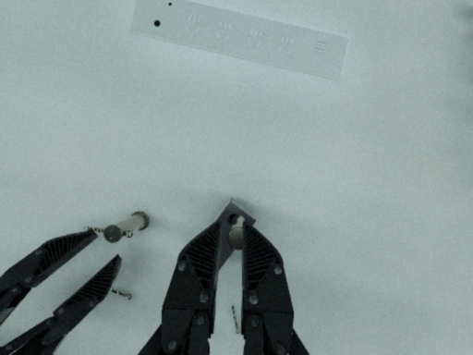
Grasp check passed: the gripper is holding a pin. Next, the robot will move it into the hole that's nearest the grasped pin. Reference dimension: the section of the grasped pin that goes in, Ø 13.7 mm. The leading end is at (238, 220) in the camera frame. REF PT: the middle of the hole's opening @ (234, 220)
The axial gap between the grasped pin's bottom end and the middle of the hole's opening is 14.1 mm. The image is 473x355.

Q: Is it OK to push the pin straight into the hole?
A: Not yet. Shift the pin 4.7 mm left and 2.4 mm down in the image. Then push it straight in.
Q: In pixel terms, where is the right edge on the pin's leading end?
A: (244, 220)
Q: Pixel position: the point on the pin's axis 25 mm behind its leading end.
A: (238, 226)
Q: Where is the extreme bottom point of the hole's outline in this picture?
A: (234, 226)
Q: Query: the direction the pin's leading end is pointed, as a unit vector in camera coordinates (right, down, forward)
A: [0.00, -0.01, 1.00]
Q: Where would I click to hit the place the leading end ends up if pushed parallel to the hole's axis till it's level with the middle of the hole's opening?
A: (238, 218)
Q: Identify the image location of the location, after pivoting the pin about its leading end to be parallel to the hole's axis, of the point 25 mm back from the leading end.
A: (238, 226)
